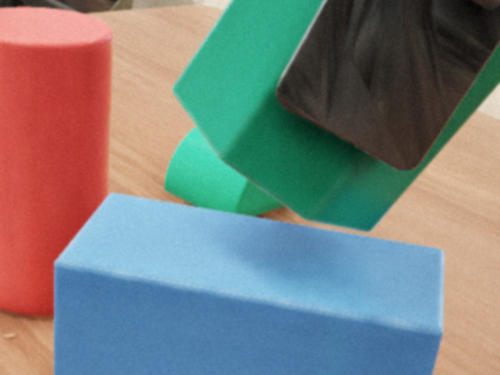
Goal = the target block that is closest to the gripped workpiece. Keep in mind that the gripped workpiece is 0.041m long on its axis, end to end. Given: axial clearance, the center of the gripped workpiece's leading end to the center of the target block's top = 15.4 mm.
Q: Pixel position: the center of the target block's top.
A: (260, 253)

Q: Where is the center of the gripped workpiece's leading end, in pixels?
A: (277, 147)

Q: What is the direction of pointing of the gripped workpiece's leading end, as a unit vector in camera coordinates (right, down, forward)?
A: [-0.56, 0.67, 0.49]

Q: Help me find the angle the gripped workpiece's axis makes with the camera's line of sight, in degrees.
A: 71

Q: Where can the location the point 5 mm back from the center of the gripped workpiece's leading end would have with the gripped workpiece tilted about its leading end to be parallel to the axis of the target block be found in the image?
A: (281, 117)

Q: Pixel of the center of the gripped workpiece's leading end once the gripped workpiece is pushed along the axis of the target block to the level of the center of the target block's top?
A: (266, 235)

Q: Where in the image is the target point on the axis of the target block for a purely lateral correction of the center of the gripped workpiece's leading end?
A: (270, 162)

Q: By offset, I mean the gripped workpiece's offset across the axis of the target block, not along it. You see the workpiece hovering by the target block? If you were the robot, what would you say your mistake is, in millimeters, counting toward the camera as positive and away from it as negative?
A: -6.9 mm

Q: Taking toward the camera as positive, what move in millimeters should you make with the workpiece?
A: 6.9 mm

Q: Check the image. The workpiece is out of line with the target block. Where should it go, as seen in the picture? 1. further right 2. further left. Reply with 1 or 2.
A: 2

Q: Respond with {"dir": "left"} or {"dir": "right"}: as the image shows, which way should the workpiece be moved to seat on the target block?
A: {"dir": "left"}

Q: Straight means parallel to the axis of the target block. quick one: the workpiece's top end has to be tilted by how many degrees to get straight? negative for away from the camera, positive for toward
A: -2°

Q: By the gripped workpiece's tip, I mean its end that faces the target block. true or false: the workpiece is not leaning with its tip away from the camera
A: false
